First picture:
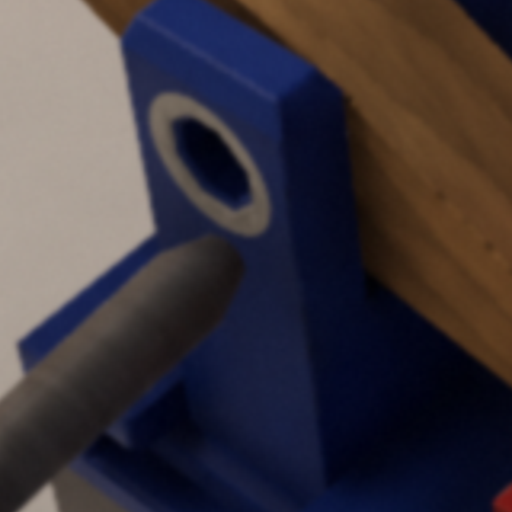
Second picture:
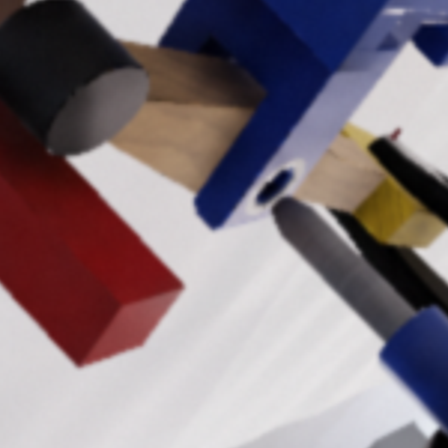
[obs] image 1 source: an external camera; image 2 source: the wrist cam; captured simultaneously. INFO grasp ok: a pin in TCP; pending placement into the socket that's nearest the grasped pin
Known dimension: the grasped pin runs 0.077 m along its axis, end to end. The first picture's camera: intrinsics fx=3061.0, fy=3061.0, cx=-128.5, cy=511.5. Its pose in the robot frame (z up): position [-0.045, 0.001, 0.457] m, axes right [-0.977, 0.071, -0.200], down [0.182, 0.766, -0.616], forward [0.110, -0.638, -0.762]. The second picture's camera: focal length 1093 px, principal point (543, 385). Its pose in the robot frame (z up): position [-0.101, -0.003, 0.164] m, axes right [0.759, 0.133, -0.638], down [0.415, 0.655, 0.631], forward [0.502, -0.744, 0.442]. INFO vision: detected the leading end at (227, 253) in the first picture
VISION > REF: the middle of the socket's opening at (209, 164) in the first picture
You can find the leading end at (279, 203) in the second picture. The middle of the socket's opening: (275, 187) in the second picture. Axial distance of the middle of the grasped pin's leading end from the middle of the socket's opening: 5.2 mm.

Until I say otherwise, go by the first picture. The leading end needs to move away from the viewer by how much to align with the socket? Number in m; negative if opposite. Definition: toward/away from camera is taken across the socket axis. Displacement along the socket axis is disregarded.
0.0027

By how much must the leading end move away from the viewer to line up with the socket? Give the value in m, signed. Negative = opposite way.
0.0027

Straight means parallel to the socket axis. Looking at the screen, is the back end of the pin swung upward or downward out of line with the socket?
downward

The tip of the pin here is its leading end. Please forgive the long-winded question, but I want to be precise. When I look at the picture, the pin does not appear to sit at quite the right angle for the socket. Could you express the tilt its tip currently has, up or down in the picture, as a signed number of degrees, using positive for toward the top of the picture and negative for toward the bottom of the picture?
+3.2°

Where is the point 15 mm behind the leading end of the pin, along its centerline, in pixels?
(108, 363)

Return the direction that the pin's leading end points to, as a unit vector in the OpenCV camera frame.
[0.71, -0.65, 0.29]

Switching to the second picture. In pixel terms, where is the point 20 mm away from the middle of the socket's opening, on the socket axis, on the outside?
(347, 260)

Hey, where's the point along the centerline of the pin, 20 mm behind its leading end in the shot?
(352, 279)

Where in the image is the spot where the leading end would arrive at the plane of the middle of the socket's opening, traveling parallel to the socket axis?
(259, 183)

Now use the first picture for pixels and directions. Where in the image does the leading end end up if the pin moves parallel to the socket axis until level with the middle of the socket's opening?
(270, 218)
